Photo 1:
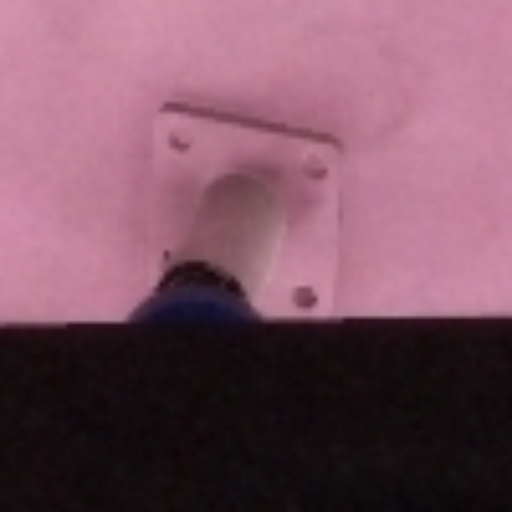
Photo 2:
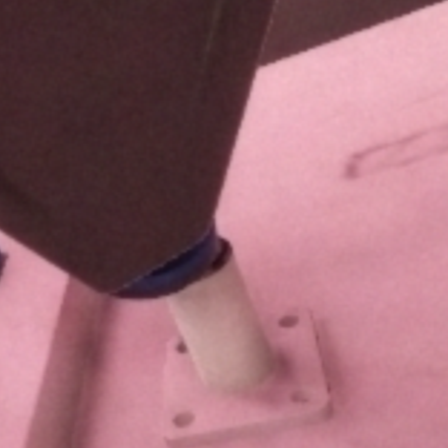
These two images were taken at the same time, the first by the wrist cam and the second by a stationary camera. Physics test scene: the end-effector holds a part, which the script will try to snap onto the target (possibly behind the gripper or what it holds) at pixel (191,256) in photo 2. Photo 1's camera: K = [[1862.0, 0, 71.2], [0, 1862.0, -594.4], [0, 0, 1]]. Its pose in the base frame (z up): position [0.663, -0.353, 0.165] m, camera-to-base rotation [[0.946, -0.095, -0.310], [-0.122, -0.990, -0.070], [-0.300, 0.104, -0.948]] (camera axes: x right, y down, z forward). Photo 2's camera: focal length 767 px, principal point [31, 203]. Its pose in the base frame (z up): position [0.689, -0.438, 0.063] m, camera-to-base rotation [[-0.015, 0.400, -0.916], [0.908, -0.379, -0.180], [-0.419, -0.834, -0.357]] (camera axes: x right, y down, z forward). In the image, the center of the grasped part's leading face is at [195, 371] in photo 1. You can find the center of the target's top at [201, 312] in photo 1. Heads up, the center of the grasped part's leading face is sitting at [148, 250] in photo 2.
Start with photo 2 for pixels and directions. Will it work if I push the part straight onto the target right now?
No. Tilt the part's back end 7.8 deg left and 16.8 deg farther from the camera, pivoting on its leading end. Shift the part 3.8 mm right and 0.7 mm closer to the camera. Then slide it straight on.
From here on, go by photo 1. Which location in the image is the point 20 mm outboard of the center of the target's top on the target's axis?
[137, 468]
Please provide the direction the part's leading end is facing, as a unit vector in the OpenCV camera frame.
[0.04, 0.07, 1.00]
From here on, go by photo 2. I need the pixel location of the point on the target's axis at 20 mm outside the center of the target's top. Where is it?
[117, 84]
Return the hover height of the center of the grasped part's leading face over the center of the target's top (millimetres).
2.2 mm
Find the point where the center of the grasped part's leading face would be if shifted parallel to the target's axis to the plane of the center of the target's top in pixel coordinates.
[156, 267]
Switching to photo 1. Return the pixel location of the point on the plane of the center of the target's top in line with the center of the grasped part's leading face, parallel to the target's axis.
[201, 355]
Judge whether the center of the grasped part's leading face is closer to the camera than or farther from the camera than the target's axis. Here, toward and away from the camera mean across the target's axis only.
Farther
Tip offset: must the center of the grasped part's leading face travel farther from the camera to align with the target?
No
